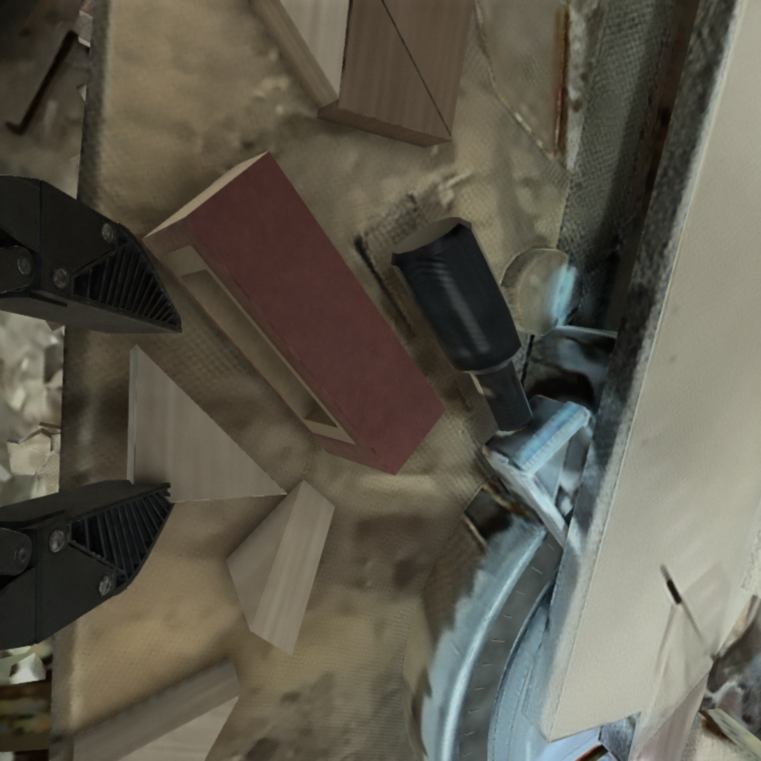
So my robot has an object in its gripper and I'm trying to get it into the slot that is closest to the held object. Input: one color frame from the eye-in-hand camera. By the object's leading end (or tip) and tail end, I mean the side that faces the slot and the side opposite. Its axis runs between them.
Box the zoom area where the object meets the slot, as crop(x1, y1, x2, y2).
crop(0, 140, 410, 550)
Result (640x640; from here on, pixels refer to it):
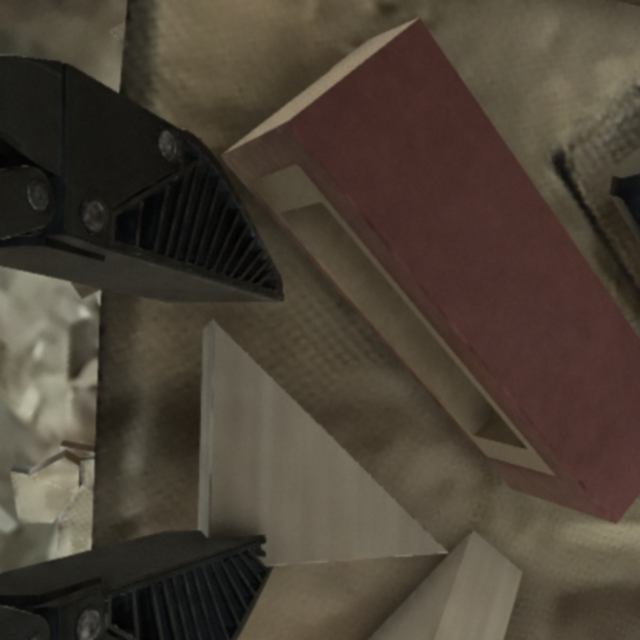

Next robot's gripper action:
Roll the object 10.4 degrees clockwise, as seen from its tail end. Move the object 4.1 mm toward the top of the picture and 3.7 mm to the near side. Then slide it straight in.

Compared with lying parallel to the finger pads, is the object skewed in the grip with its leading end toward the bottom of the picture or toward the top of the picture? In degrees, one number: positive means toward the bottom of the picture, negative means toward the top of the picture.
-43.8

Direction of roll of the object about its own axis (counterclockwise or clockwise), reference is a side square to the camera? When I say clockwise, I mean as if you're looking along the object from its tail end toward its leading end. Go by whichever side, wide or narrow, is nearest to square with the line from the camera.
clockwise
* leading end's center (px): [326, 441]
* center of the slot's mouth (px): [408, 334]
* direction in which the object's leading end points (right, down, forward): [0.62, -0.69, 0.38]
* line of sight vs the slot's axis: 73.3 degrees
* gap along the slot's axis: 29.8 mm
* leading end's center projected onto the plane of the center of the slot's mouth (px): [417, 350]
